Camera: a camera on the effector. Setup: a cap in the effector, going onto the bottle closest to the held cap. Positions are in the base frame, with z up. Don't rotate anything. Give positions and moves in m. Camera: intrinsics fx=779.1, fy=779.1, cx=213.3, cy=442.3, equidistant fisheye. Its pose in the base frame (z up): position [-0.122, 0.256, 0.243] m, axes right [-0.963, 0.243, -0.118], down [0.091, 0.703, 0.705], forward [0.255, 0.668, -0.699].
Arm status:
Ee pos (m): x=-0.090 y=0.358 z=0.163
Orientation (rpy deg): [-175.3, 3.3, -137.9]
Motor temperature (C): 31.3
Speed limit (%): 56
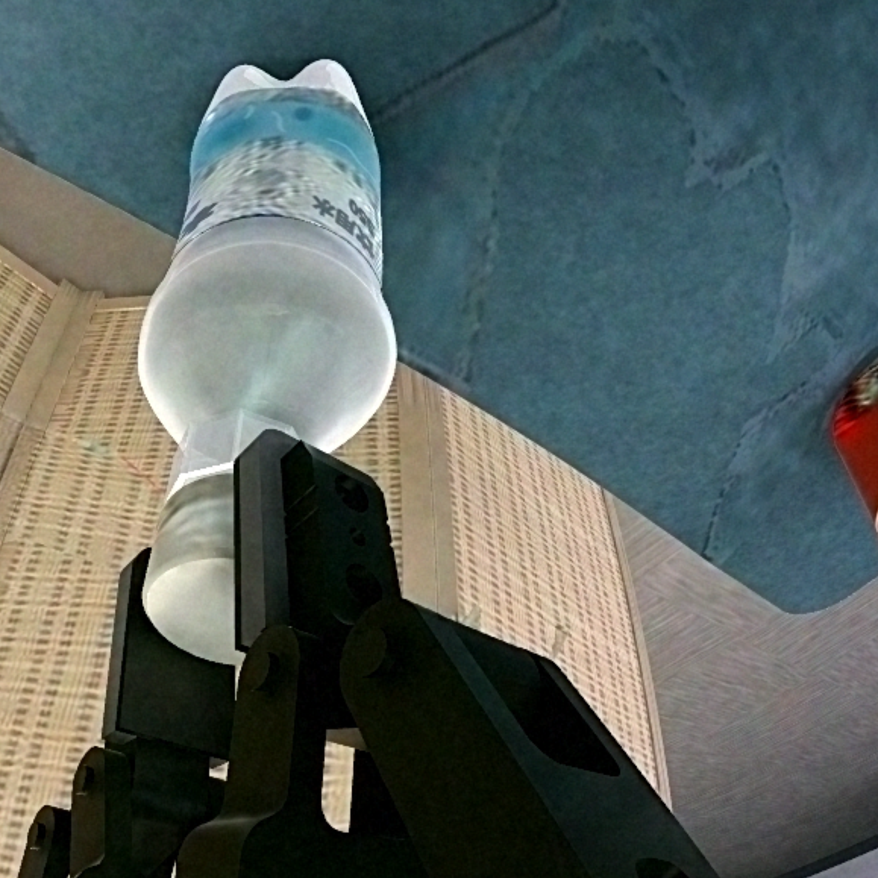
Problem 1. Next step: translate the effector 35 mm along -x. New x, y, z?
x=-0.125 y=0.358 z=0.163
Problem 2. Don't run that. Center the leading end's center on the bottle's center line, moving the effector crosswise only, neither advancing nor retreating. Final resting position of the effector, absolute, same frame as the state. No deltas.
x=-0.088 y=0.356 z=0.163
